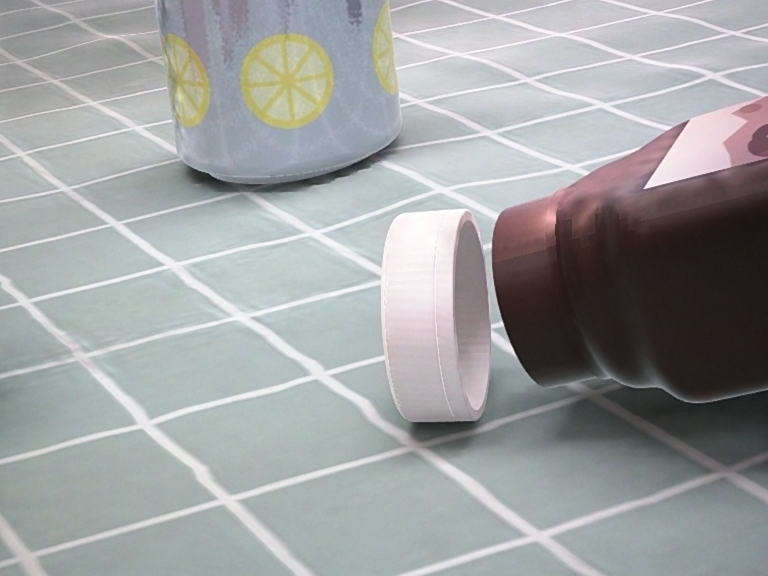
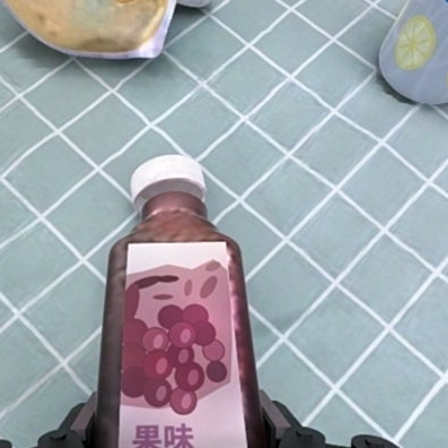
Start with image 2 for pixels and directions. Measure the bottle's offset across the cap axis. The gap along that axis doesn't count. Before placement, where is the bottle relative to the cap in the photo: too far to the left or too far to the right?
It's too far to the right.
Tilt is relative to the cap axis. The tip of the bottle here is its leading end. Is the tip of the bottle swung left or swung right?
It's swung right.
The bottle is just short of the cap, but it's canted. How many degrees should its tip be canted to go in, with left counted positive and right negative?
+6°
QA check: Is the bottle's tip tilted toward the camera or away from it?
The tip is tilted 15° away from the camera.
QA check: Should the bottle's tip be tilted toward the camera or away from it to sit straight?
The tip should be tilted 15° toward the camera.
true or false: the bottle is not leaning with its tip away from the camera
false
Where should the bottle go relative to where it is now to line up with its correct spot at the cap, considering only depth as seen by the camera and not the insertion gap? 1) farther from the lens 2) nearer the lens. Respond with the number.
1
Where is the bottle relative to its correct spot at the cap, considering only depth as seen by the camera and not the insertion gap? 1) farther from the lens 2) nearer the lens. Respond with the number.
2
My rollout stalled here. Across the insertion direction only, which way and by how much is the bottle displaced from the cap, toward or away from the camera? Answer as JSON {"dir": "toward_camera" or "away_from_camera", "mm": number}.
{"dir": "toward_camera", "mm": 2.9}
